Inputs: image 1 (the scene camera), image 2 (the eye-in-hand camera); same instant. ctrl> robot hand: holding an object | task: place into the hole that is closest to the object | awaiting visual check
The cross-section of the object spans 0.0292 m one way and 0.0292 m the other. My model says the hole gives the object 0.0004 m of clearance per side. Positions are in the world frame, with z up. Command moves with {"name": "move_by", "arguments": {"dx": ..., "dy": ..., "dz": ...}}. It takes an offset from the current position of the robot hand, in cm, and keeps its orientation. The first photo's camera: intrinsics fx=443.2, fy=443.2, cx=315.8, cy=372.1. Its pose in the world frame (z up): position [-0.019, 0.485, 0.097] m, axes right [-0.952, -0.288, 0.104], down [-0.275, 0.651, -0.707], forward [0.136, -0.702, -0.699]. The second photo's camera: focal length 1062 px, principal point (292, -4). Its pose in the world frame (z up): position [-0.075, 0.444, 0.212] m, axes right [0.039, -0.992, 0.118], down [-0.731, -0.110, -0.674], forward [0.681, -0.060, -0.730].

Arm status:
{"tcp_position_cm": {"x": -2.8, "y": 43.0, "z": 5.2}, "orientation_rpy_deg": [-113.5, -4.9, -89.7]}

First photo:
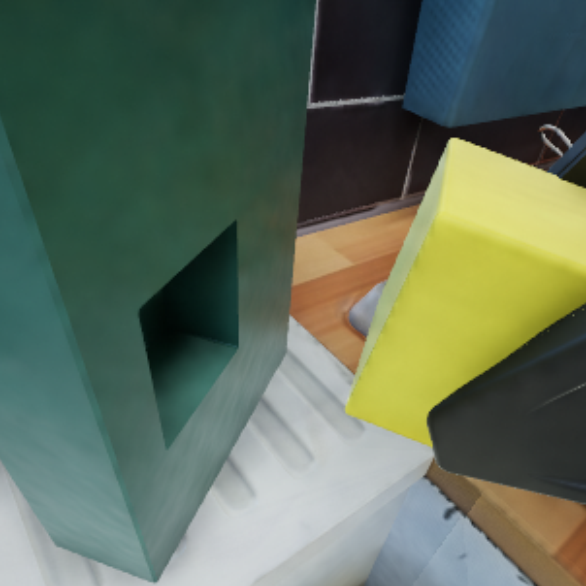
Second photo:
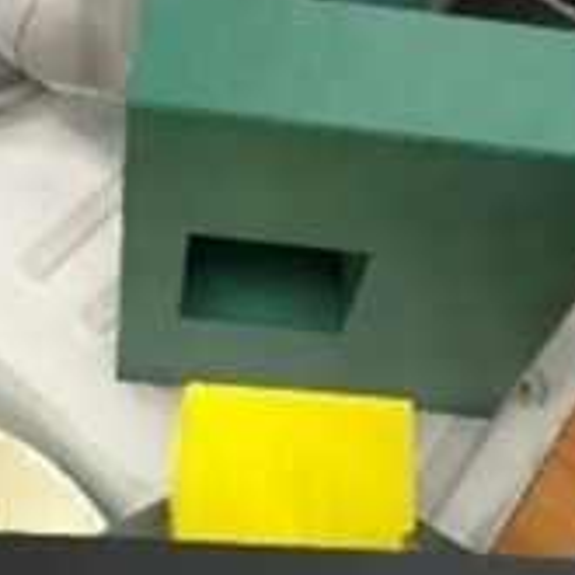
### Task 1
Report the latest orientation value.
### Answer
[-113.5, -4.9, -89.7]
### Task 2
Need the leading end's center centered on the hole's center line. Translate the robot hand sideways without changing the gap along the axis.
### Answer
{"name": "move_by", "arguments": {"dx": 0.0, "dy": 0.2, "dz": -2.0}}
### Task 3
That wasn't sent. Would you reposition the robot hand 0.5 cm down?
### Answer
{"name": "move_by", "arguments": {"dx": 0.0, "dy": 0.0, "dz": -0.5}}
